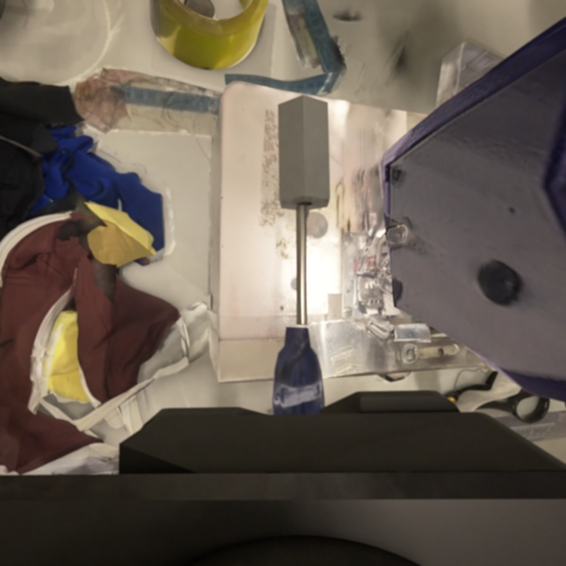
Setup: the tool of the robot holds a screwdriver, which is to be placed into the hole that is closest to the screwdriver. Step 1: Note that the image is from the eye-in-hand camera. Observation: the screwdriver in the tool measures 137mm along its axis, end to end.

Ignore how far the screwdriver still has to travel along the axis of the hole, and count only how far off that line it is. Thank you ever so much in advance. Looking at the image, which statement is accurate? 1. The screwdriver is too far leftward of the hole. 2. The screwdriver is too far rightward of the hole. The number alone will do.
1

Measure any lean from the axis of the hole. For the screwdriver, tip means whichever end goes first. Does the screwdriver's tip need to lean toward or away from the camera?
It needs to lean toward the camera.
